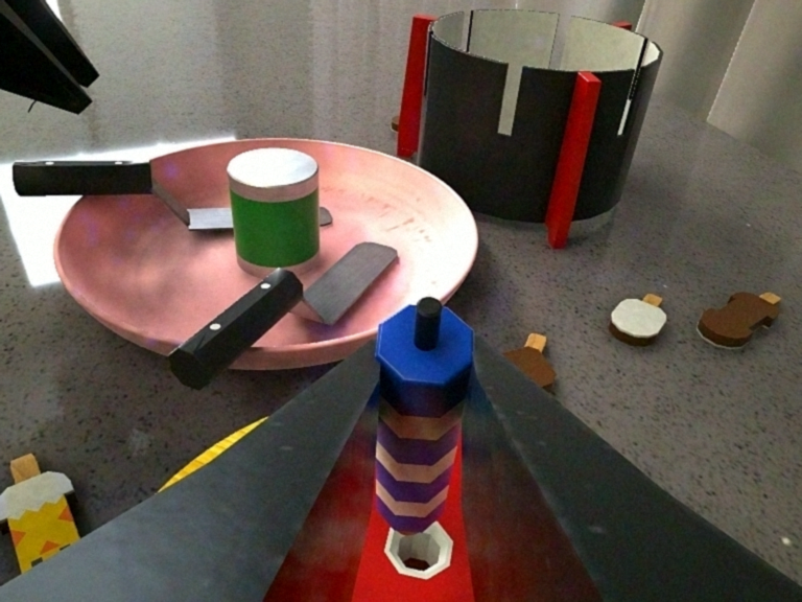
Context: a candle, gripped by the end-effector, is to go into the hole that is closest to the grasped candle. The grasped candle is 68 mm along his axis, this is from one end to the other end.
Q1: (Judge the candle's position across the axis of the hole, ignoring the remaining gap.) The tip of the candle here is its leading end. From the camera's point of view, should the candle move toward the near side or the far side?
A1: Toward the far side.
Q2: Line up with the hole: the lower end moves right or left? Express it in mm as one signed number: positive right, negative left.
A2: 3
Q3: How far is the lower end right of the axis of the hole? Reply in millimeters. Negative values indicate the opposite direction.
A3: -3
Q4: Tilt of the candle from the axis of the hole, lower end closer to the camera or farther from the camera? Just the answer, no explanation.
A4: Farther
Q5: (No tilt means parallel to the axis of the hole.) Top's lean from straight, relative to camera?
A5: 15° toward the camera.
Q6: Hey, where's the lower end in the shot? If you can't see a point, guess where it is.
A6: (408, 521)
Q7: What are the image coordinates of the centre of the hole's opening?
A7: (419, 546)
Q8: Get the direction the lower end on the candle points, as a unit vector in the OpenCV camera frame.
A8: [-0.03, 0.63, 0.78]
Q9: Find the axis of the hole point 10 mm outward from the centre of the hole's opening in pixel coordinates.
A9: (423, 518)
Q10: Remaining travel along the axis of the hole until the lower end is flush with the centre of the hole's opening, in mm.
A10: 14 mm
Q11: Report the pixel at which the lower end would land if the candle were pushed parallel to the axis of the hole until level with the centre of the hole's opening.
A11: (403, 561)
